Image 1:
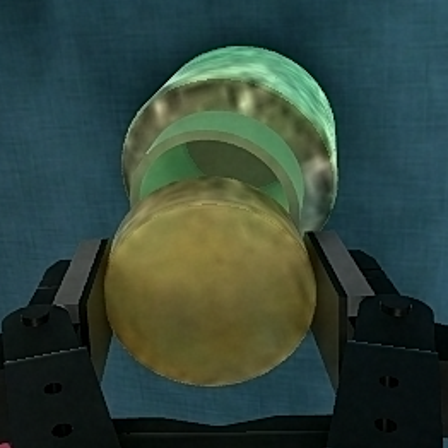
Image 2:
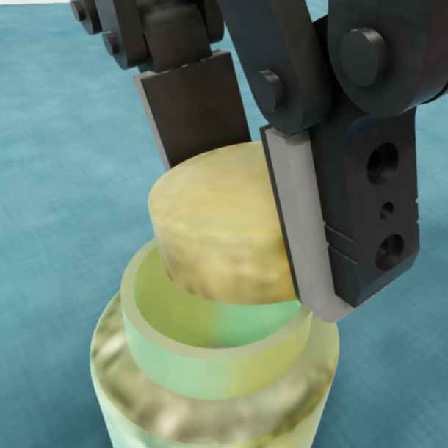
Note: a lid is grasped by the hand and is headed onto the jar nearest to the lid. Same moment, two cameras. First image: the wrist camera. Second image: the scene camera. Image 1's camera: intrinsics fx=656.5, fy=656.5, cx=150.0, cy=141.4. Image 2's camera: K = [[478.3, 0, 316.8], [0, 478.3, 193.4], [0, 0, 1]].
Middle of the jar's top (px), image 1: x=211, y=209
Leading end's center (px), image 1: x=207, y=266
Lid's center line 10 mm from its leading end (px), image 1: x=208, y=288
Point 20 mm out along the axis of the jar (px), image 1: x=194, y=253
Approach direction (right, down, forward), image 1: [0.27, -0.39, 0.88]
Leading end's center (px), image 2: x=268, y=237
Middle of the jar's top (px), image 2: x=222, y=278
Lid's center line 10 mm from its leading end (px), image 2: x=264, y=198
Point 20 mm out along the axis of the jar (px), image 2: x=224, y=206
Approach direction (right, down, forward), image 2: [-0.13, 0.81, 0.57]
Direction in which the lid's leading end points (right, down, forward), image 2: [0.06, 0.89, 0.45]
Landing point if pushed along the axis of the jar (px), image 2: x=266, y=260
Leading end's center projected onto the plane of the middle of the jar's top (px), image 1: x=212, y=250

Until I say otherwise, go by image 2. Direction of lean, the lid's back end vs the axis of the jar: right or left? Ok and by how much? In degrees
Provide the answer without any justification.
10 deg left

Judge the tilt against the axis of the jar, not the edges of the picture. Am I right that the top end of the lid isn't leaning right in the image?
Yes

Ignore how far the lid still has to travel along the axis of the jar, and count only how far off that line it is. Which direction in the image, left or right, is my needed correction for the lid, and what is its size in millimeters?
Left, 10 mm

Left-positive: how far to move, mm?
10 mm

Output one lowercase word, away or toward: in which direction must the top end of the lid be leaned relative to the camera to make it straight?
toward

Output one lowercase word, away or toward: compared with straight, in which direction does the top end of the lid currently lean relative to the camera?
away

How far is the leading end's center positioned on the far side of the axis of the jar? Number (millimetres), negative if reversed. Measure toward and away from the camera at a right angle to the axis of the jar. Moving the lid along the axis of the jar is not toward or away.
6

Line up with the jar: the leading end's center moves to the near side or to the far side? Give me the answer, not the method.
Near side
